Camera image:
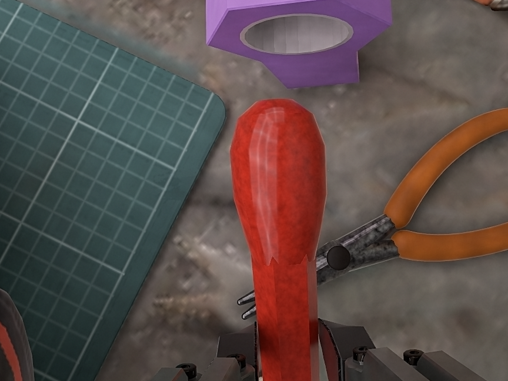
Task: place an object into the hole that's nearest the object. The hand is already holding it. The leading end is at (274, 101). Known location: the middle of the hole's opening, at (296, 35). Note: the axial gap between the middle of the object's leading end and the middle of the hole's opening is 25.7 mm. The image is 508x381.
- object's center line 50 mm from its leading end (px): (282, 238)
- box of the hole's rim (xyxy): [244, 15, 348, 53]
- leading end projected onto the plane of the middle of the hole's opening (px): (272, 34)
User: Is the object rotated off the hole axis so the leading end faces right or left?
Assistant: left
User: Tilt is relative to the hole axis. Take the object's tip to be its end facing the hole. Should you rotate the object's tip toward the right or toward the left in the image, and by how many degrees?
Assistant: Toward the right, 2°
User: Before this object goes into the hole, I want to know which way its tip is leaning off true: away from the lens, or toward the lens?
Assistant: Toward the lens
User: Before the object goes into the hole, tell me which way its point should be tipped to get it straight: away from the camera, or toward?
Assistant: Away
